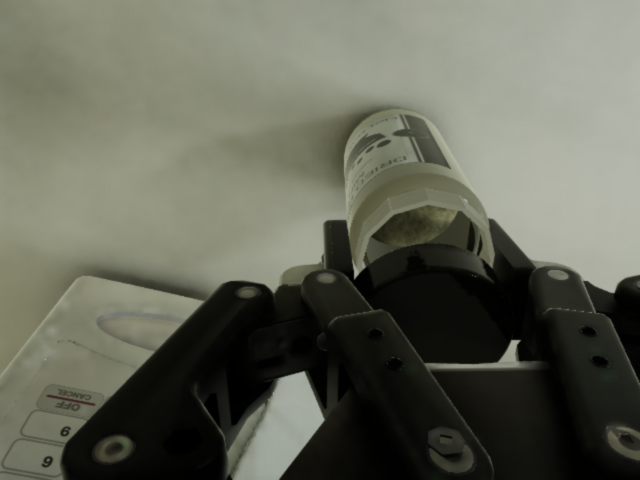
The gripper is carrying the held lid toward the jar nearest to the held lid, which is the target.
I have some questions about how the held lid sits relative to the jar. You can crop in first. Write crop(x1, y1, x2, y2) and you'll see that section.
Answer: crop(300, 100, 610, 410)
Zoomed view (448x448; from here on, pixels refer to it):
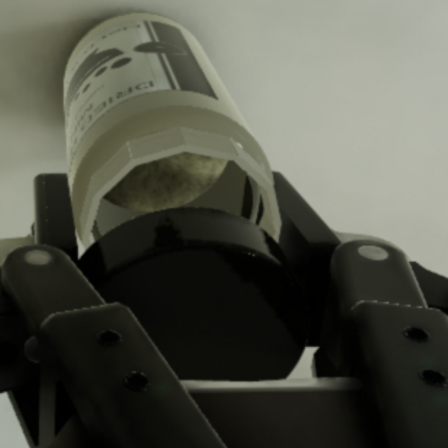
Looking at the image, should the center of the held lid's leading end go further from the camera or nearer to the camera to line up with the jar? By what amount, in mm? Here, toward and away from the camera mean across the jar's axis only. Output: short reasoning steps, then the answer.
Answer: Leading end at [176, 302], jar at [181, 235]
Gap along the axis ≈ 6.3 mm
Pushed straight on, it lands at [171, 283]
Its miss has a component of 43.6 px further from the camera
Scale that way ≈ 4.21 px/mm
Offset = 43.6 / 4.21 = 10.4 mm
So: 10.4 mm nearer
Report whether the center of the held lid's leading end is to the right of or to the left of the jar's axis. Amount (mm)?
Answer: 4.4 mm left
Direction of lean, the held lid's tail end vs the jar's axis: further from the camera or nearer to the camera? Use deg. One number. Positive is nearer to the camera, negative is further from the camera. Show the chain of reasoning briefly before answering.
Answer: Leading end at [176, 302]
10 mm back along its center line: [186, 337]
If it were straight, that would be at [184, 334]
The difference has a component of 3.3 px further from the camera
At about 4.32 px/mm, that's 3.3 / 4.32 = 0.8 mm
Its tail end leans asin(0.8 / 10) = 5° that way, so its leading end points nearer to the camera
So: -5
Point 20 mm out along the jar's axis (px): [200, 295]
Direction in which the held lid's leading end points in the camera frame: [-0.02, -0.54, 0.84]
